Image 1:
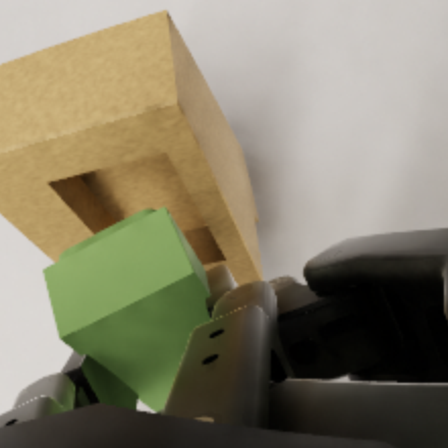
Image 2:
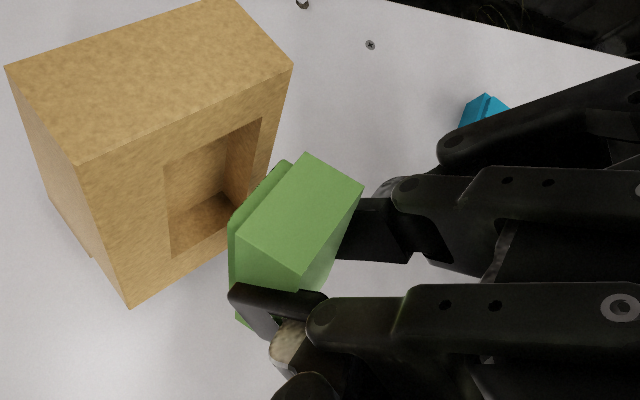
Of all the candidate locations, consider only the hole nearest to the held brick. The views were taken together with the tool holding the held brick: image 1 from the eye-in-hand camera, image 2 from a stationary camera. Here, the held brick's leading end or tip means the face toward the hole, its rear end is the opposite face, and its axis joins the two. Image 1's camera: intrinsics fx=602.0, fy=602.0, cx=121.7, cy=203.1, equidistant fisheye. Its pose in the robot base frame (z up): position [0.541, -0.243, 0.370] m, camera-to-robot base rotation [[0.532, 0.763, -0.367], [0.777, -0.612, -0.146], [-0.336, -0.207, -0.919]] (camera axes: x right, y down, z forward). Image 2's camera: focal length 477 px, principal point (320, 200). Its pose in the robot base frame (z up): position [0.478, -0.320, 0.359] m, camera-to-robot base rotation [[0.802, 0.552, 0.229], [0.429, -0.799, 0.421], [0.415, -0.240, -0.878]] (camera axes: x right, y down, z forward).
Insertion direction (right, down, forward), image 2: [-0.63, -0.73, 0.25]
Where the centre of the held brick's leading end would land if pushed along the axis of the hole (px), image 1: (144, 217)

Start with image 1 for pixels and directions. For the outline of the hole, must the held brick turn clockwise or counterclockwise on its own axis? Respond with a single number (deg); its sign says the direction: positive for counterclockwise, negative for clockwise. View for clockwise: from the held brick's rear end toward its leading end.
-1
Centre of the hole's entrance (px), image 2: (211, 196)
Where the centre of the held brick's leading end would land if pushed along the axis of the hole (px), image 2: (214, 187)
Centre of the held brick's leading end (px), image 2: (253, 237)
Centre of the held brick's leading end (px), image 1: (148, 285)

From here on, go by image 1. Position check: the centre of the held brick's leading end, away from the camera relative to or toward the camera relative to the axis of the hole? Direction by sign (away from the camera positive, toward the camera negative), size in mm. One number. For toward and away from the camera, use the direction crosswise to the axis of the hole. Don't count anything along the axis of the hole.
-5.1
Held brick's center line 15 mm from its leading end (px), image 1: (165, 330)
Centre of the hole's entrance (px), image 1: (147, 226)

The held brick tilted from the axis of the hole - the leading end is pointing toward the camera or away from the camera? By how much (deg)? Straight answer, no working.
11 degrees away
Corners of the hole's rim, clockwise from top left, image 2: (162, 166), (262, 116), (242, 216), (171, 259)
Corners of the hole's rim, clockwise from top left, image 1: (46, 182), (165, 152), (226, 260), (134, 278)

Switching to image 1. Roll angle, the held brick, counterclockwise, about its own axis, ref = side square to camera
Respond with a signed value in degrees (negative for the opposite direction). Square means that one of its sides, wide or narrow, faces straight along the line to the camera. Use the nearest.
11
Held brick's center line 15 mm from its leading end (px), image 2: (293, 262)
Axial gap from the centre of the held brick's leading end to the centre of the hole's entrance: 21.4 mm

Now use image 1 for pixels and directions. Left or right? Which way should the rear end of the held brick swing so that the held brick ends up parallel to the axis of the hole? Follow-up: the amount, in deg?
15 degrees left

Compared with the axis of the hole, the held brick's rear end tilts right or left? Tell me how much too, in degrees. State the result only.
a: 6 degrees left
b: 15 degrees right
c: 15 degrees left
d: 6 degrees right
b
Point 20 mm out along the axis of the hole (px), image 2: (247, 241)

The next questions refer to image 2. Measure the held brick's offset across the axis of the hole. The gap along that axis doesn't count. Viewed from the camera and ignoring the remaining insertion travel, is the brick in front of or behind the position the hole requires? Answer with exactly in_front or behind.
in_front
